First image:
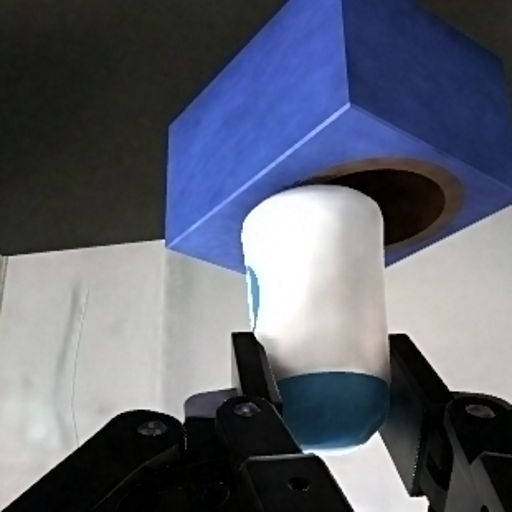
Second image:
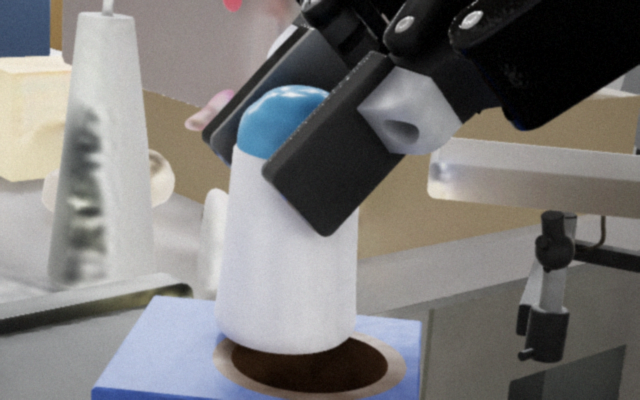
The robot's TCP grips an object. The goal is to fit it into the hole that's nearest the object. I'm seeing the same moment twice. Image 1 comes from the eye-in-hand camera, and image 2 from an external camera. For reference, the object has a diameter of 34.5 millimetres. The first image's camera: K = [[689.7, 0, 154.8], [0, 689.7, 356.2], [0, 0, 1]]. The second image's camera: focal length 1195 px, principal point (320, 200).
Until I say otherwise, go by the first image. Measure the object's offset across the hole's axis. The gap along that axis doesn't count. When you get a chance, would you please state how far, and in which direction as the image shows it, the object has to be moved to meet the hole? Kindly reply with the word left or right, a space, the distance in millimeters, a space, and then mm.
right 13.9 mm
